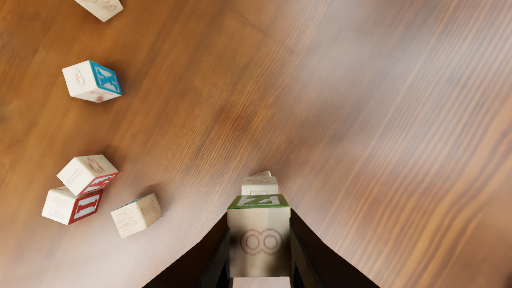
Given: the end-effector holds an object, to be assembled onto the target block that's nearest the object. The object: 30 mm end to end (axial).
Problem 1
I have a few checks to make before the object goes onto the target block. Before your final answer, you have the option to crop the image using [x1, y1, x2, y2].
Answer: [190, 140, 320, 270]
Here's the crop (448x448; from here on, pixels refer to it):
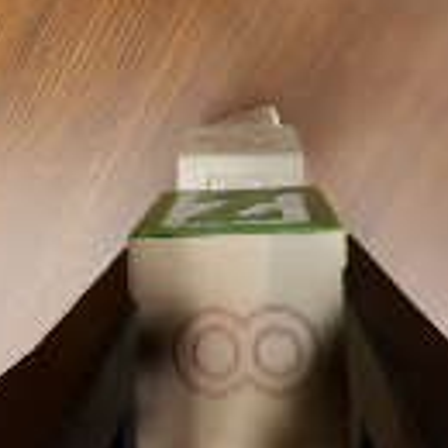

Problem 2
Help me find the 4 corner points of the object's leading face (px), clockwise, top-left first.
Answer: (162, 190), (319, 184), (329, 353), (167, 357)

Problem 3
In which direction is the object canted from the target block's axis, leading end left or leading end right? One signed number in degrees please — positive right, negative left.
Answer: 1.1

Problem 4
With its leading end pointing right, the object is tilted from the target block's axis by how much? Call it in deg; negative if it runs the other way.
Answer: 1.1

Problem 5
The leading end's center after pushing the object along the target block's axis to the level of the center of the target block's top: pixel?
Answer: (243, 215)

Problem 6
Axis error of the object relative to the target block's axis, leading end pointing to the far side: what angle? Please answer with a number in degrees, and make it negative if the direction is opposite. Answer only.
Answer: 8.4

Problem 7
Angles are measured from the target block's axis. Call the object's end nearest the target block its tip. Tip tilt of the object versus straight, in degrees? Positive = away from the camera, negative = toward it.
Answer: +8.4°

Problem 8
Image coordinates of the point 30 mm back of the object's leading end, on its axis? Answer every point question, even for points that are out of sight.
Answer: (240, 349)

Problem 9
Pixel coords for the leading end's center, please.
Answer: (244, 270)

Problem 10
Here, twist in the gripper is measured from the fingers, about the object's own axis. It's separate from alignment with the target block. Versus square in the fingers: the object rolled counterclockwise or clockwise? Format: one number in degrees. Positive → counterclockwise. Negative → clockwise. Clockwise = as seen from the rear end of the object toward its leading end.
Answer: 2.1

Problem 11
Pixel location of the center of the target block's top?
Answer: (242, 216)

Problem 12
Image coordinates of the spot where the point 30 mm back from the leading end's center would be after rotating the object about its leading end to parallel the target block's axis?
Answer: (244, 383)

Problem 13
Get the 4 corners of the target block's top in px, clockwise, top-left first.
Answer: (175, 154), (306, 153), (308, 277), (178, 278)

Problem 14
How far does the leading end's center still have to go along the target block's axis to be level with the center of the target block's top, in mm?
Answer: 25.6 mm

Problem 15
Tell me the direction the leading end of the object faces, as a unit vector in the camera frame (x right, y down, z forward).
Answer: [0.05, 0.12, 0.99]
